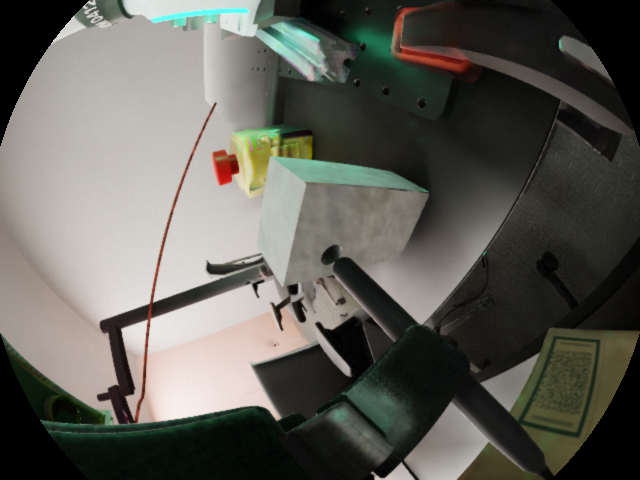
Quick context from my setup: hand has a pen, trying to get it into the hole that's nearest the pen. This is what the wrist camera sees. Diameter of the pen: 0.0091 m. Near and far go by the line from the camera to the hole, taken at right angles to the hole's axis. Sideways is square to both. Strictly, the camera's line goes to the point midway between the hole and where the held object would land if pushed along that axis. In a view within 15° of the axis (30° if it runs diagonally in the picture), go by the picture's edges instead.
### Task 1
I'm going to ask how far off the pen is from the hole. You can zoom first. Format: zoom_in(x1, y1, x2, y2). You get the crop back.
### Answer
zoom_in(290, 210, 410, 330)
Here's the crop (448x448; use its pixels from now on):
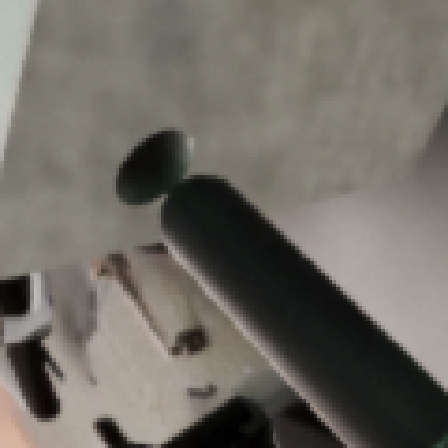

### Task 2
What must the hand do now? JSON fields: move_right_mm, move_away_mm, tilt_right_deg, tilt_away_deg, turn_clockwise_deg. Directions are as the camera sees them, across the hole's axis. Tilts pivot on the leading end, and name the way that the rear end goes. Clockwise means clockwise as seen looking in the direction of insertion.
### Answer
{"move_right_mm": 0.1, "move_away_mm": 4.8, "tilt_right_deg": -1, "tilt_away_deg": 4, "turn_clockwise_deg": 0}

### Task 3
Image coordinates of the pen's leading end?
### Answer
x=186, y=203

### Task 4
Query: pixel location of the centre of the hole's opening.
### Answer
x=155, y=168

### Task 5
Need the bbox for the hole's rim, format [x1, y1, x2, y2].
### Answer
[115, 128, 194, 205]

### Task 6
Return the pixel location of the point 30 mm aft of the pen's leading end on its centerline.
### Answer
x=380, y=402

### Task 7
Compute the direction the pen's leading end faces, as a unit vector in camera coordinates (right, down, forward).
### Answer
[-0.50, -0.50, 0.71]

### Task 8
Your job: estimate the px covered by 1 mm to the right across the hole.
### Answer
8.7

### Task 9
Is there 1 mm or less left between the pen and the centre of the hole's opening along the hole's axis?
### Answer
No

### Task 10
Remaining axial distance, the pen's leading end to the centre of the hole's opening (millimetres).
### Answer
9.5 mm

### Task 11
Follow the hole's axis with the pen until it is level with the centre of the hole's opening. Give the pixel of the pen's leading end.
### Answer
x=137, y=150

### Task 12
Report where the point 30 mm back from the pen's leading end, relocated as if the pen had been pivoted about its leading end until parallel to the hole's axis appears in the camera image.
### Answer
x=383, y=409
